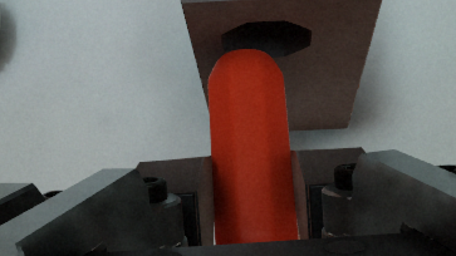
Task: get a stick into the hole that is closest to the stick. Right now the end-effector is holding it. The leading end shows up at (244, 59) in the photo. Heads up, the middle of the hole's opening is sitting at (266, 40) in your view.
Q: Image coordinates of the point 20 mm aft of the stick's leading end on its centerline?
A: (249, 138)
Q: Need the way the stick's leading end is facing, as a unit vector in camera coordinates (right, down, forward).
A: [-0.05, -0.89, 0.45]
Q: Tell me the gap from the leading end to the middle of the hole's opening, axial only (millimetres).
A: 3.2 mm
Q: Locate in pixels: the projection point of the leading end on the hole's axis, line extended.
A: (267, 52)
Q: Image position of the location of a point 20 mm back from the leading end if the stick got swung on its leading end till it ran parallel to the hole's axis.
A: (247, 140)
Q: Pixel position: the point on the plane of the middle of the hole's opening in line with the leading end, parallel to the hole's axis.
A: (243, 47)
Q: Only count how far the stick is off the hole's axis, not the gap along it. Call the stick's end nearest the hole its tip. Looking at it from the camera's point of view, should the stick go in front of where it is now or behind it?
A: front
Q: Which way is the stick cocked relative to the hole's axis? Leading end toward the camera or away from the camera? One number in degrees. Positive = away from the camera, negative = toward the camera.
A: +4
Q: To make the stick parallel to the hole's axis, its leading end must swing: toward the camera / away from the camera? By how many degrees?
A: Toward, 4 degrees
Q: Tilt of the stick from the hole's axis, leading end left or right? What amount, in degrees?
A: Left, 1 degree
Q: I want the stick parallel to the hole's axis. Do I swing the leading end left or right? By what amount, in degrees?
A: Right, 1 degree
